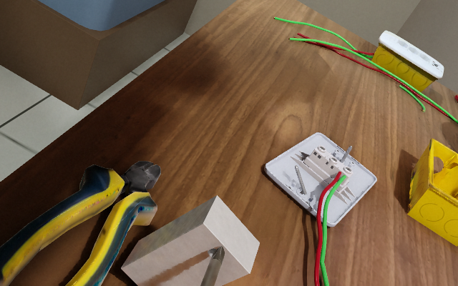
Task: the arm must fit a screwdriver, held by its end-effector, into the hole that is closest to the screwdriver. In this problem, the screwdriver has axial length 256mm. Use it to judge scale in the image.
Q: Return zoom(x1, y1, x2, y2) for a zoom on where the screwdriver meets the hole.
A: zoom(170, 186, 270, 286)
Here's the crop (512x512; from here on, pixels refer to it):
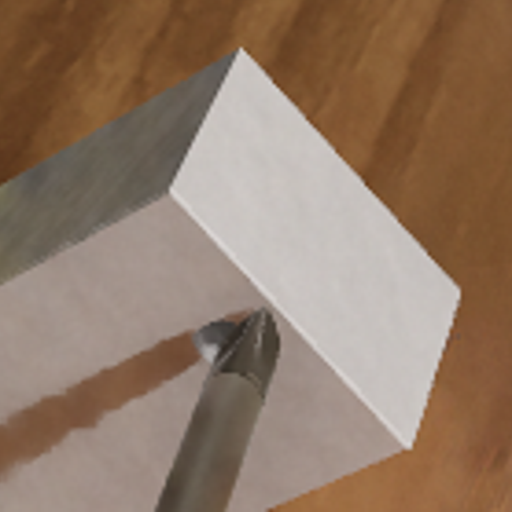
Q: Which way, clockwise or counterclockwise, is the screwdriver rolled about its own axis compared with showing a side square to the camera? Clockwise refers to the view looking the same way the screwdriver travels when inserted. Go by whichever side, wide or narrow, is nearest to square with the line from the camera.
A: clockwise
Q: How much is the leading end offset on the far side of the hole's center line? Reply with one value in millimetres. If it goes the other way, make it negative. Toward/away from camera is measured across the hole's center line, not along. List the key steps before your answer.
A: Leading end at x=264, y=310, hole at x=225, y=346
Gap along the axis ≈ 1.0 mm
Pushed straight in, it lands at x=267, y=303
Its miss has a component of 56.3 px toward the camera
Scale that way ≈ 7.16 px/mm
Offset = 56.3 / 7.16 = 7.9 mm
Answer: -7.9
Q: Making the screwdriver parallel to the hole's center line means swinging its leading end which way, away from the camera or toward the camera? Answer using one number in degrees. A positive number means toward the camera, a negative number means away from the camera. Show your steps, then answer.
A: If it were straight, the screwdriver would be seen about 45° from end-on
It's seen about 35° from end-on
Its rear end leans 45 - 35 = 10° toward the camera, so its leading end points away from the camera
Answer: 10
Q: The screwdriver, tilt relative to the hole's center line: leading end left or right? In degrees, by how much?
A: left, 1°
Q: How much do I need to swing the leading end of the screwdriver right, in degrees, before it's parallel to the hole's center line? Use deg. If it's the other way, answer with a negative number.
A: 1
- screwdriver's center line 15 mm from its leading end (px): x=231, y=399
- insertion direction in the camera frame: [0.27, -0.48, 0.84]
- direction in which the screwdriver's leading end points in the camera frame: [0.19, -0.35, 0.92]
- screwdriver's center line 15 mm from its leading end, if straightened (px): x=220, y=416
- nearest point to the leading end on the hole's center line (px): x=222, y=353
